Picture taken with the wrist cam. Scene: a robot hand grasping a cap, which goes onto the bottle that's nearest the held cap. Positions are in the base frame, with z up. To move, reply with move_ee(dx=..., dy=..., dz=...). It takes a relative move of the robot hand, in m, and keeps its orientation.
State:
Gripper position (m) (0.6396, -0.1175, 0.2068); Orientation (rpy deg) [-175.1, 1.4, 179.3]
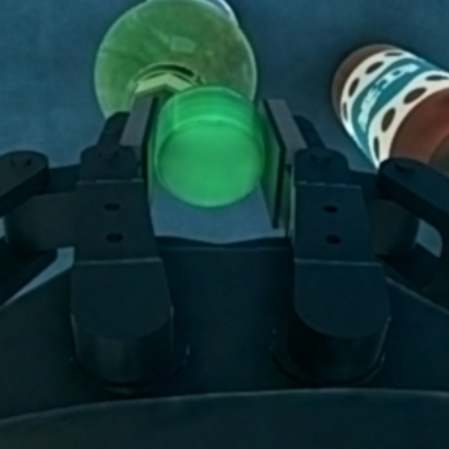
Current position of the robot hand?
(0.6396, -0.1175, 0.2068)
